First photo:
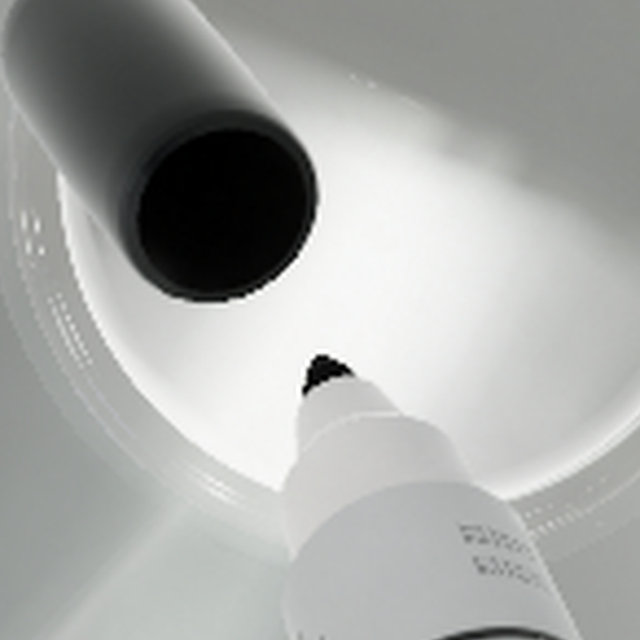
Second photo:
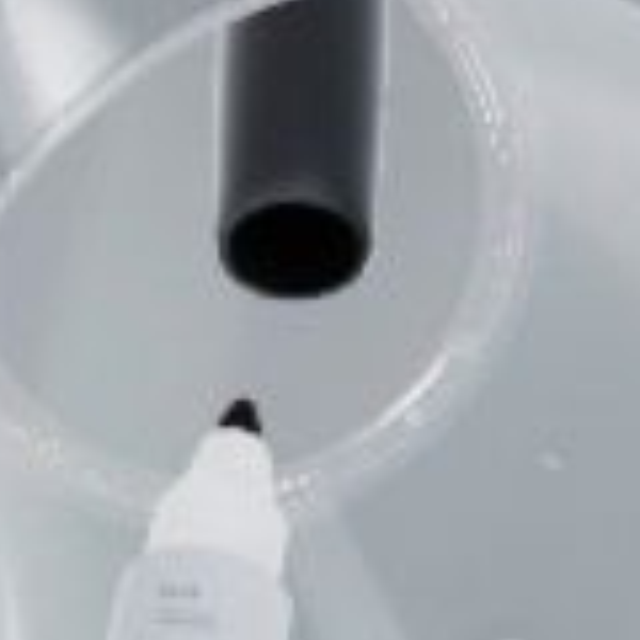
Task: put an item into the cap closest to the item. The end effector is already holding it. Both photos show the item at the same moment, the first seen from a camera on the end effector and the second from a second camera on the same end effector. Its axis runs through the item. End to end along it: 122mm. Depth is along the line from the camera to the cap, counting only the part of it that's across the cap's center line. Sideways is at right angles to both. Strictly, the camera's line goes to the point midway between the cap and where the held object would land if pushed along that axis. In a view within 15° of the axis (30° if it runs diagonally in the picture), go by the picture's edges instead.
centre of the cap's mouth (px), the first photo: [223, 212]
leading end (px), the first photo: [320, 362]
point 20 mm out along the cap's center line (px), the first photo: [315, 331]
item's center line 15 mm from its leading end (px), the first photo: [372, 491]
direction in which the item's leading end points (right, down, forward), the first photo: [-0.24, -0.56, 0.79]
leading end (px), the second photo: [244, 401]
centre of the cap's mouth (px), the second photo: [293, 250]
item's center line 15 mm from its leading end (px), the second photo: [221, 521]
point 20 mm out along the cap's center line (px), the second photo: [286, 416]
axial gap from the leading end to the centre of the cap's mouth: 16.7 mm
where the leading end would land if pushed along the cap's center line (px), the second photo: [252, 265]
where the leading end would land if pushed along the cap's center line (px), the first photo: [245, 262]
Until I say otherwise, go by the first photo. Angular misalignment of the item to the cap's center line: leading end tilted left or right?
right
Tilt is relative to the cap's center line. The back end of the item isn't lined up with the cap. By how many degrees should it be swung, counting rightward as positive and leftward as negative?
+9°
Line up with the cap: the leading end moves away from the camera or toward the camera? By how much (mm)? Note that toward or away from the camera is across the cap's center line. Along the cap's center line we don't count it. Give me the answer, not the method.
4.7 mm toward
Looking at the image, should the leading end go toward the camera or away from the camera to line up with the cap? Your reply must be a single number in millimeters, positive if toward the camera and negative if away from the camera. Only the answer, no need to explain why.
+4.7
